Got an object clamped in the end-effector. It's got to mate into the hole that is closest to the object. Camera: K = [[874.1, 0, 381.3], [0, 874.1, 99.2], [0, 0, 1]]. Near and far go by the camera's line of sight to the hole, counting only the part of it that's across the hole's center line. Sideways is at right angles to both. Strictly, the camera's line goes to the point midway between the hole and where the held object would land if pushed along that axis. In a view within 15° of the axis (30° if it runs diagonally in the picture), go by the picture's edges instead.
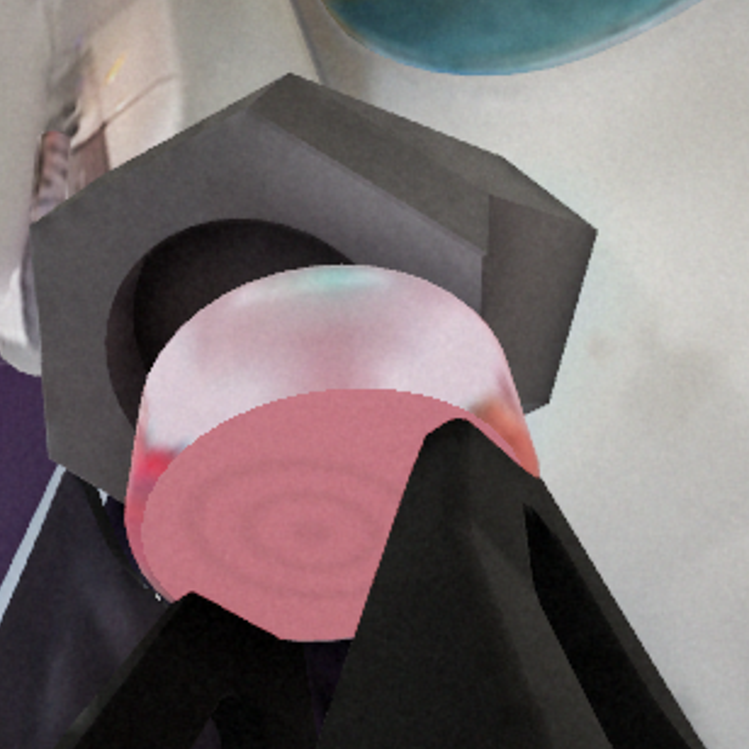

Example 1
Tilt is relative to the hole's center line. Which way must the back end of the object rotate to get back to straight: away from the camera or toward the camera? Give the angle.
Toward the camera, 9.9°
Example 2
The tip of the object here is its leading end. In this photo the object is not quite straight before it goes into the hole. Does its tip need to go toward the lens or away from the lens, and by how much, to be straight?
Away from the lens, 9.9°
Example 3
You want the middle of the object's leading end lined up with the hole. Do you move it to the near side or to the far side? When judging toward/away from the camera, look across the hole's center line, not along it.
Far side
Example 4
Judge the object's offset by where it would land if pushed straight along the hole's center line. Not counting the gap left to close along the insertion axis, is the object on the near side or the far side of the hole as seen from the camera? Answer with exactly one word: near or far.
near
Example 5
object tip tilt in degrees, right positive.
-19.0
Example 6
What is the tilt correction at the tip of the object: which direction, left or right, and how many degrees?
Right, 19.0°
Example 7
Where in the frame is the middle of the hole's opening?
(252, 364)
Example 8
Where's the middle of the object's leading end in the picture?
(329, 401)
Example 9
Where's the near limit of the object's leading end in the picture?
(403, 266)
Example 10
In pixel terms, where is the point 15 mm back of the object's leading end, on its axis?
(337, 502)
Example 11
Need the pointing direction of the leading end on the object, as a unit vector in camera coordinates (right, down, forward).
[-0.12, -0.48, 0.87]
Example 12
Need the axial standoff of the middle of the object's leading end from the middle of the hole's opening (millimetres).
19.4 mm
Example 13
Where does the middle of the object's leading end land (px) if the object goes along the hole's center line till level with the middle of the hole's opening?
(352, 330)
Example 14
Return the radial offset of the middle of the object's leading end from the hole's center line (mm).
17.2 mm
